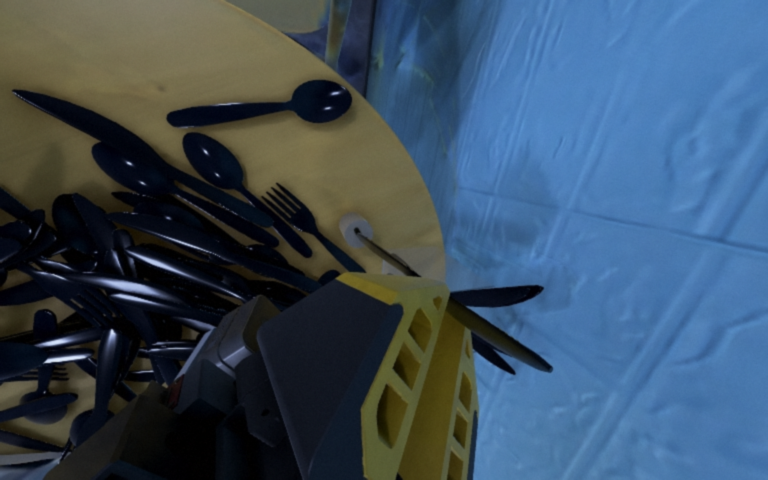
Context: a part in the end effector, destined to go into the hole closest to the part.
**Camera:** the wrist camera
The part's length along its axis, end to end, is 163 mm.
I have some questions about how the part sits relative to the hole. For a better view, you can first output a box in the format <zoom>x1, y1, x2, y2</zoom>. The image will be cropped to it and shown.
<zoom>320, 190, 420, 290</zoom>
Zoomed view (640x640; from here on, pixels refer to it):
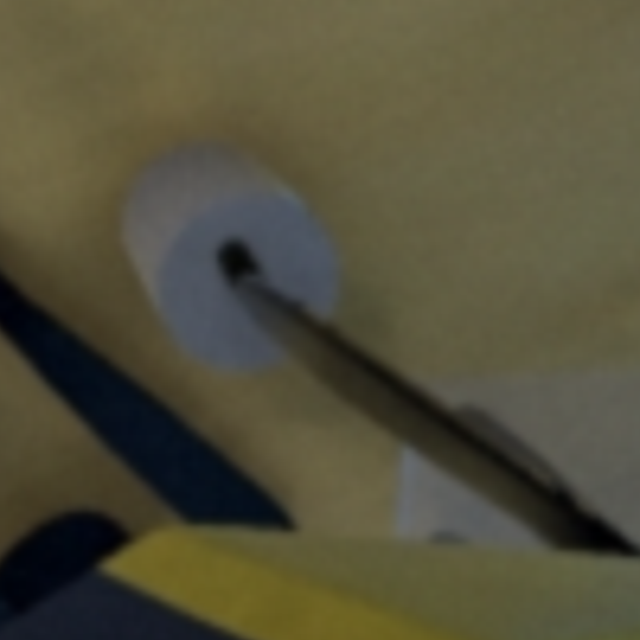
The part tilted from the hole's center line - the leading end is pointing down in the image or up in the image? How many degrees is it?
4° down
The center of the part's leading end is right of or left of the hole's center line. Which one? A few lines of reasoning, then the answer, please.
Leading end at (248, 299), hole at (250, 284)
Gap along the axis ≈ 12.7 mm
Pushed straight in, it lands at (229, 271)
Its miss has a component of 20.4 px left
Scale that way ≈ 6.77 px/mm
Offset = 20.4 / 6.77 = 3.0 mm
So: Left
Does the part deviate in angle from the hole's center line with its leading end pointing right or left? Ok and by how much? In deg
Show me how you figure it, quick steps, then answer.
Leading end at (248, 299)
50 mm back along its center line: (392, 406)
If it were straight, that would be at (349, 443)
The difference has a component of 44.9 px right
At about 8.97 px/mm, that's 44.9 / 8.97 = 5.0 mm
Its tail end leans asin(5.0 / 50) = 6° that way, so its leading end points left
So: 6° left
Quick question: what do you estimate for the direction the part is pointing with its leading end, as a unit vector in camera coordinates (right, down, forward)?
[-0.41, -0.24, 0.88]
